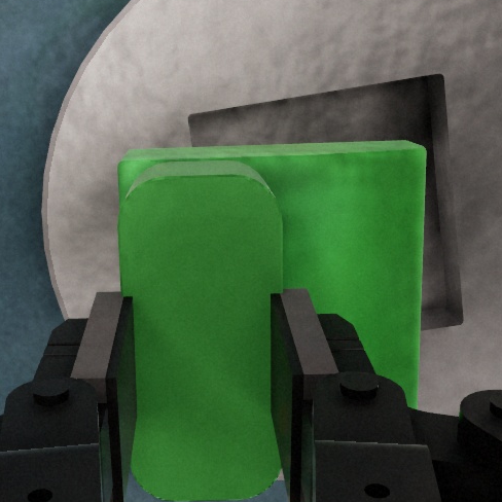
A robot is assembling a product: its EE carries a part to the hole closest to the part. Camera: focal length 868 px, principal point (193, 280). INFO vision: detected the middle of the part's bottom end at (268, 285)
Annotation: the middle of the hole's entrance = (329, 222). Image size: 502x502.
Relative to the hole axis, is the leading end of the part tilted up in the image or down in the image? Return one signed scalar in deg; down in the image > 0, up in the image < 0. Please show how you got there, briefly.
Leading end at (268, 285)
10 mm back along its center line: (272, 296)
If it were straight, that would be at (272, 297)
The difference has a component of 0.8 px up in the image
At about 4.35 px/mm, that's 0.8 / 4.35 = 0.2 mm
Its rear end leans asin(0.2 / 10) = 1° that way, so its leading end points down in the image
=> 1

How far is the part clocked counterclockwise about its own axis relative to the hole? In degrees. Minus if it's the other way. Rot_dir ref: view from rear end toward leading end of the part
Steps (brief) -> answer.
Across its leading end, its midline runs from (133, 289) to (405, 281)
Matched to the hole, that would run from (134, 306) to (404, 264)
So it's rolled about 7° clockwise
=> -7

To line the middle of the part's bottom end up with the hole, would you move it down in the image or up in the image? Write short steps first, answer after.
Leading end at (268, 285), hole at (329, 222)
Gap along the axis ≈ 35.5 mm
Pushed straight in, it lands at (258, 250)
Its miss has a component of 28.0 px down in the image
Scale that way ≈ 3.62 px/mm
Offset = 28.0 / 3.62 = 7.7 mm
=> up
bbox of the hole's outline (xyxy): [187, 72, 463, 360]
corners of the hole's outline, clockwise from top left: (187, 114), (443, 72), (463, 325), (225, 360)
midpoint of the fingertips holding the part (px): (202, 354)
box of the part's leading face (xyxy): [126, 139, 409, 420]
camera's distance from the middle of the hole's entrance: 23.7 cm
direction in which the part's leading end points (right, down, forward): [0.00, -0.24, 0.97]
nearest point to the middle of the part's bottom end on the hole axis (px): (353, 253)
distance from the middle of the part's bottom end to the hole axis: 20.7 mm
